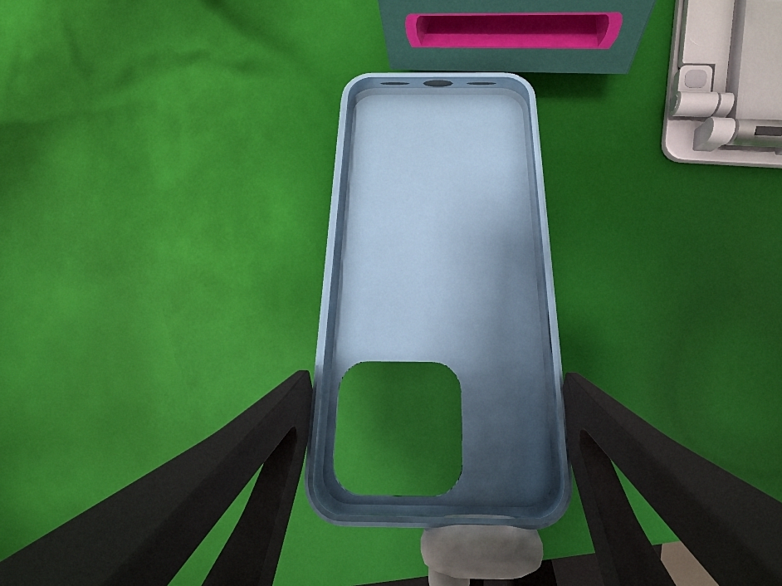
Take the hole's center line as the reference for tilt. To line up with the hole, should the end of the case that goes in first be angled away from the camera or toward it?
away
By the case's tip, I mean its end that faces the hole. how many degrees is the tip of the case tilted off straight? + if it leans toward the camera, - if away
+11°
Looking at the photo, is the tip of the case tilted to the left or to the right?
To the left.
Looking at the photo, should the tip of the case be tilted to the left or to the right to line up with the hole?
To the right.
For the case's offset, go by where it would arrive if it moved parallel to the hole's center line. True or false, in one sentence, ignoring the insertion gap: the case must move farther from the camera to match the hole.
False, it must not move farther from the camera.
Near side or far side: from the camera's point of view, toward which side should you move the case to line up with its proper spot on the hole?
Near side
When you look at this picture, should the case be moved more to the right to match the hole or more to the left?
right
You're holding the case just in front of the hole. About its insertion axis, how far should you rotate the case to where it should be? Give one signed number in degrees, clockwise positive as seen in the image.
-6°
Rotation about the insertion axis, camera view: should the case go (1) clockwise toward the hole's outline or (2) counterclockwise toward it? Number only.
2
